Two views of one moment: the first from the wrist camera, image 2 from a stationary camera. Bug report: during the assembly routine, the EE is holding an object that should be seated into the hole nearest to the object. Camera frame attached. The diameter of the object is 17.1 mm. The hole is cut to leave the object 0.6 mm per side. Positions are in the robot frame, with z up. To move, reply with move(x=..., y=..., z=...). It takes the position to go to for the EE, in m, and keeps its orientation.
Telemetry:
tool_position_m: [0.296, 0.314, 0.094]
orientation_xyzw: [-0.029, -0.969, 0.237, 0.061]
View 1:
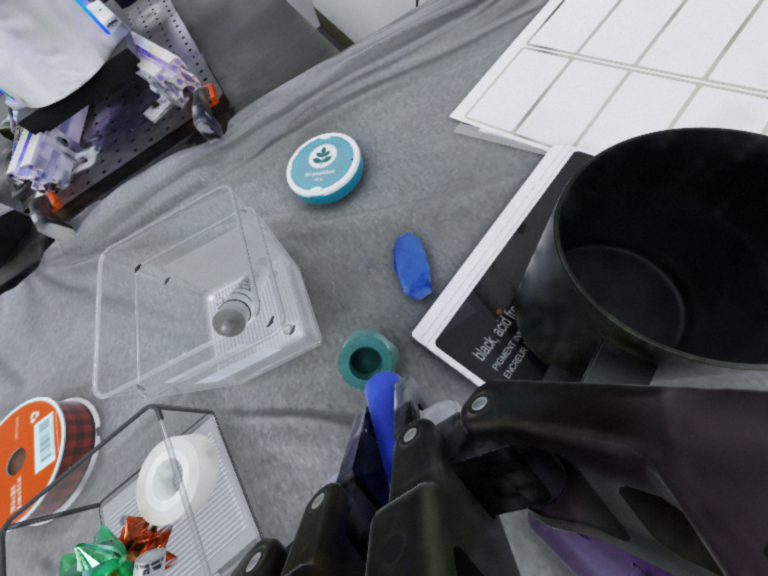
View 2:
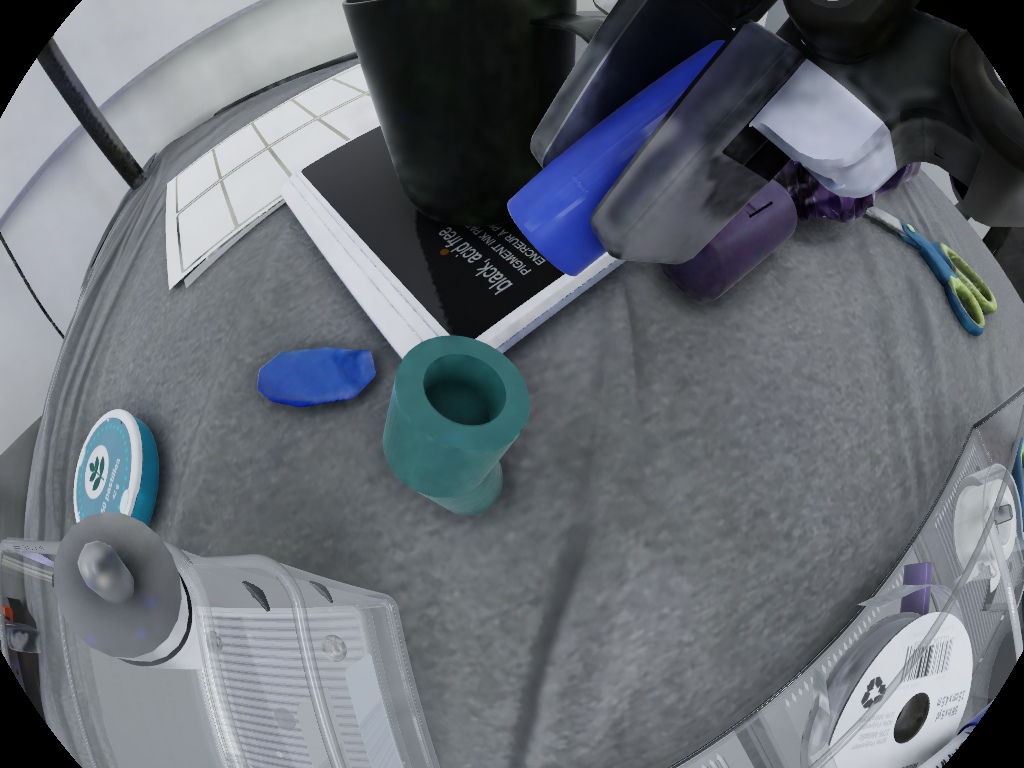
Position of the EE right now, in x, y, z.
[0.296, 0.314, 0.094]
